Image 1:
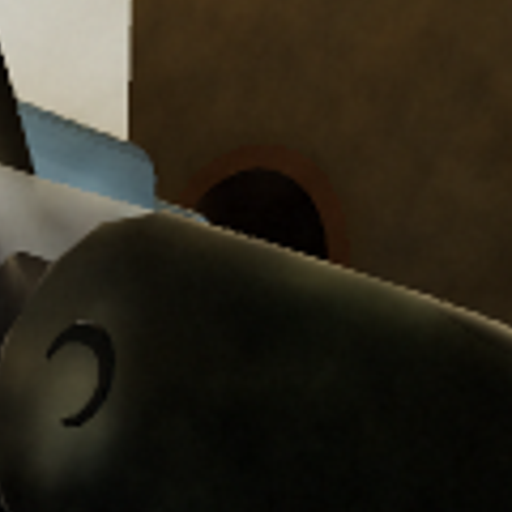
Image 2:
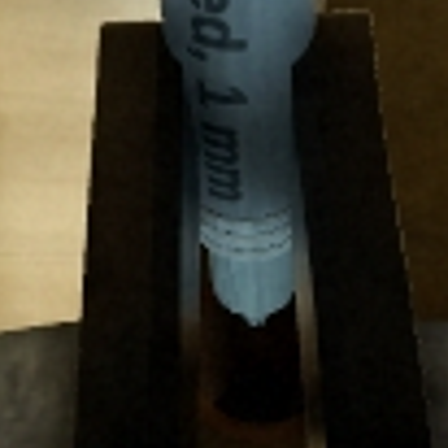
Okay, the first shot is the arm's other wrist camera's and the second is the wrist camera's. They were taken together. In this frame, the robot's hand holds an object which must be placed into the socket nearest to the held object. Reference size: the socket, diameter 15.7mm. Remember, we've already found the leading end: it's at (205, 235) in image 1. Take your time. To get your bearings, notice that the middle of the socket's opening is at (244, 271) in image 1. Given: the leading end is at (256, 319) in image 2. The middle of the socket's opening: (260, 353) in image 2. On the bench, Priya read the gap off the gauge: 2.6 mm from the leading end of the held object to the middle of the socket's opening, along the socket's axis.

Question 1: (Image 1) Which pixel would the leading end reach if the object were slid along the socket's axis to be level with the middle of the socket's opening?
(229, 242)

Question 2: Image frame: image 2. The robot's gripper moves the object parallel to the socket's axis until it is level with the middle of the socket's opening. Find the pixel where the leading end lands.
(257, 328)

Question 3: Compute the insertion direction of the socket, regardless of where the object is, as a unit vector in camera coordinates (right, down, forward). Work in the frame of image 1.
[0.77, 0.24, 0.59]

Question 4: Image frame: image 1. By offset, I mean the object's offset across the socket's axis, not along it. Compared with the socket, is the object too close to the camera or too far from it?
Too far

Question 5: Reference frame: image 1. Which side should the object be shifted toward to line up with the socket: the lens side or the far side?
the lens side

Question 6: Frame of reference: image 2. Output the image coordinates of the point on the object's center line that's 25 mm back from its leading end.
(249, 197)

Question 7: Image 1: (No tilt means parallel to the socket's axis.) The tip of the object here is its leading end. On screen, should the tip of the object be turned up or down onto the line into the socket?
up

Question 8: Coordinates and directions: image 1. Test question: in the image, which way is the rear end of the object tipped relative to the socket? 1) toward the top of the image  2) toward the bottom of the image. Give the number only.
1

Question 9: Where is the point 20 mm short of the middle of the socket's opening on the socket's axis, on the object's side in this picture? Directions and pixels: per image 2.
(256, 280)

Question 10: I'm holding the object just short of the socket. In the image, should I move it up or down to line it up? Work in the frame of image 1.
down

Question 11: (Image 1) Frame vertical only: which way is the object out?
Toward the top

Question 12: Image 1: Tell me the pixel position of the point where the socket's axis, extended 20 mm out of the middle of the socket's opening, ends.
(47, 217)
